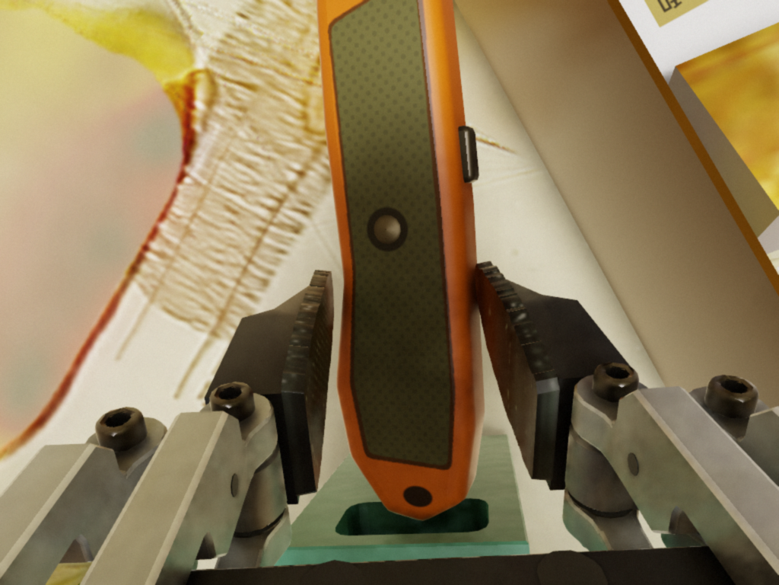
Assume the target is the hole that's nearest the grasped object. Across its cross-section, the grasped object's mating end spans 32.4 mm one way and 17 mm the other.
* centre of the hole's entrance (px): (413, 515)
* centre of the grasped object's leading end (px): (422, 507)
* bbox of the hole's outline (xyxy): [336, 498, 488, 535]
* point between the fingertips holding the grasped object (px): (402, 287)
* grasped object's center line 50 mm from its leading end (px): (406, 310)
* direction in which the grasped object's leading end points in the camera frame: [0.08, 0.99, 0.15]
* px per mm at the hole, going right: 4.0
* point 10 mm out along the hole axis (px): (409, 476)
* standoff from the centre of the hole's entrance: 2.4 mm
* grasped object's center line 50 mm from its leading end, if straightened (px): (403, 307)
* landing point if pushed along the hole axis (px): (423, 517)
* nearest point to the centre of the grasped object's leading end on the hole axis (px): (412, 506)
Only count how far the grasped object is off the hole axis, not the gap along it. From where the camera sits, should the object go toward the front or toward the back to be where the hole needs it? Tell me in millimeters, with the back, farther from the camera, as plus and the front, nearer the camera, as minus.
+1.5 mm
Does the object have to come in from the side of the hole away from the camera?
No
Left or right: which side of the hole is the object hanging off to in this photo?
right
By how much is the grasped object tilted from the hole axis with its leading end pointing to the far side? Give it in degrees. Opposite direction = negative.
9
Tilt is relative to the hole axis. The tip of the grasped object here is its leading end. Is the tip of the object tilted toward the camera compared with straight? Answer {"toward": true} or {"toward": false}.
{"toward": false}
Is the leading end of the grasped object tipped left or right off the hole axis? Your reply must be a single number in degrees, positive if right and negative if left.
-1
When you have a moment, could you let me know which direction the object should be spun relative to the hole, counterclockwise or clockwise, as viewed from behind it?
Counterclockwise
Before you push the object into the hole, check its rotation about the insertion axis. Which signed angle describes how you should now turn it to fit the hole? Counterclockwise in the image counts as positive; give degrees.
+13°
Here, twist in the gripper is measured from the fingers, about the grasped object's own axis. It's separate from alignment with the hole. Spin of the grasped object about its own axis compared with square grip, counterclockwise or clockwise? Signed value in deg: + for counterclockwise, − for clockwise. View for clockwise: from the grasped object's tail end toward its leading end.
-22
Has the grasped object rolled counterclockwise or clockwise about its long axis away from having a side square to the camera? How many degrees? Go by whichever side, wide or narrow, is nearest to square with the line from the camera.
clockwise, 20°
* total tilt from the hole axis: 9°
